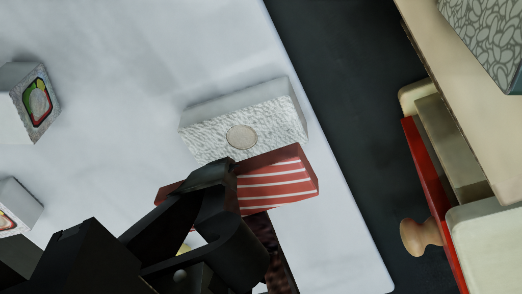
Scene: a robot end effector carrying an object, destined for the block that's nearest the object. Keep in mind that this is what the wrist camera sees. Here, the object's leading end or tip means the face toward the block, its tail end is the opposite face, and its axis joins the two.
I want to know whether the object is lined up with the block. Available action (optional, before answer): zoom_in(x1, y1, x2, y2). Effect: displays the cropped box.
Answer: zoom_in(120, 54, 360, 294)
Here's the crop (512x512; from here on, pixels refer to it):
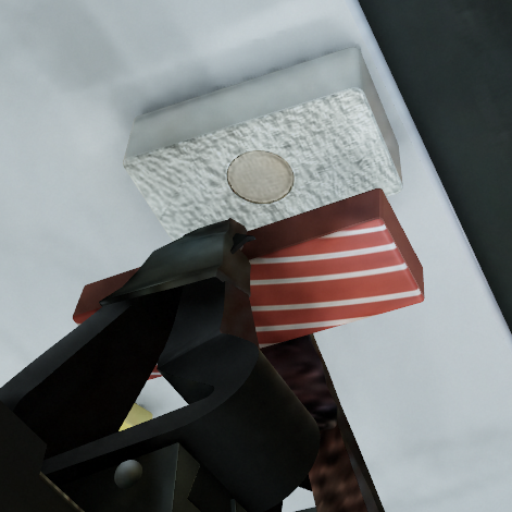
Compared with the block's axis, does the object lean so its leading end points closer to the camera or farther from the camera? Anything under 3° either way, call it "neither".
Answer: neither
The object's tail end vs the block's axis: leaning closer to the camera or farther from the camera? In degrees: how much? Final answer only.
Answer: 1° closer
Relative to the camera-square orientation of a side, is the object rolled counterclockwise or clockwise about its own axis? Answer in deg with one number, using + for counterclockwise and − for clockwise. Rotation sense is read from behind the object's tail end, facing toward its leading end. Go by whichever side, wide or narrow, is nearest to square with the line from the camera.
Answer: 35
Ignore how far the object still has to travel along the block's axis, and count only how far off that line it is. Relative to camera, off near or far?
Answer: Near
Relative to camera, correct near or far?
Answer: Far
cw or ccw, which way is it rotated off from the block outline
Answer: ccw
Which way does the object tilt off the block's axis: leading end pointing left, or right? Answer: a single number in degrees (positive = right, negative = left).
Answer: 1
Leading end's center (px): (248, 276)
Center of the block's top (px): (263, 177)
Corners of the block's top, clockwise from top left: (119, 161), (360, 84), (404, 193), (181, 255)
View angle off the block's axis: 38°
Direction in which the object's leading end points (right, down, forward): [0.06, -0.62, 0.78]
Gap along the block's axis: 0.0497 m
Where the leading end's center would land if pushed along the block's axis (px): (264, 148)
